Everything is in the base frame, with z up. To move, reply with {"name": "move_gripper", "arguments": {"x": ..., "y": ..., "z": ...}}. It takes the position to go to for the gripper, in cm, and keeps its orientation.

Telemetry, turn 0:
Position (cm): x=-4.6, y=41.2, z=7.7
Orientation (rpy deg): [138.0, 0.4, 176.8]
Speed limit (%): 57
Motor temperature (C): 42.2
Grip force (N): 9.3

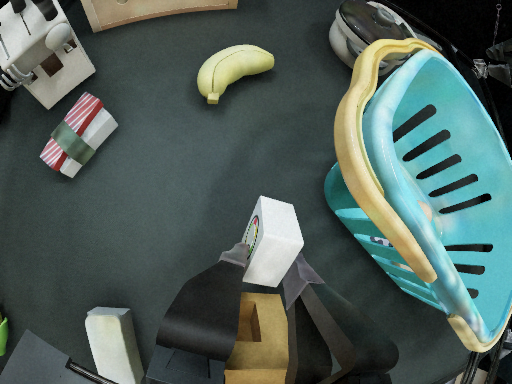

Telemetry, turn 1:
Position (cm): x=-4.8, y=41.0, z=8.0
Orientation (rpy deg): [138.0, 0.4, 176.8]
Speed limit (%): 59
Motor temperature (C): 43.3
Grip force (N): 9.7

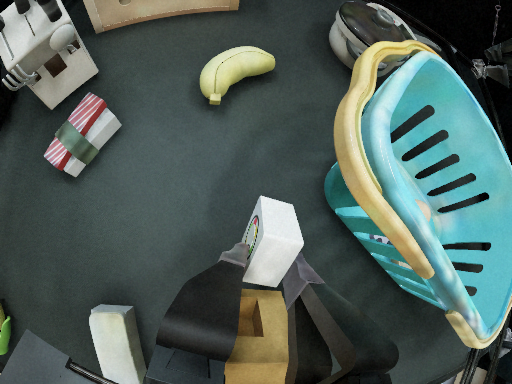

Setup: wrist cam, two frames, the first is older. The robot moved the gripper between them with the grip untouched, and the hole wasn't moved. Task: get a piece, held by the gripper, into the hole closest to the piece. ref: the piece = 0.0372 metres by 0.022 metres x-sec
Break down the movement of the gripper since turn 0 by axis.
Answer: x=-0.2, y=-0.2, z=0.3
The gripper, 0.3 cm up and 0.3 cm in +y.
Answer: {"name": "move_gripper", "arguments": {"x": -4.8, "y": 41.3, "z": 8.3}}
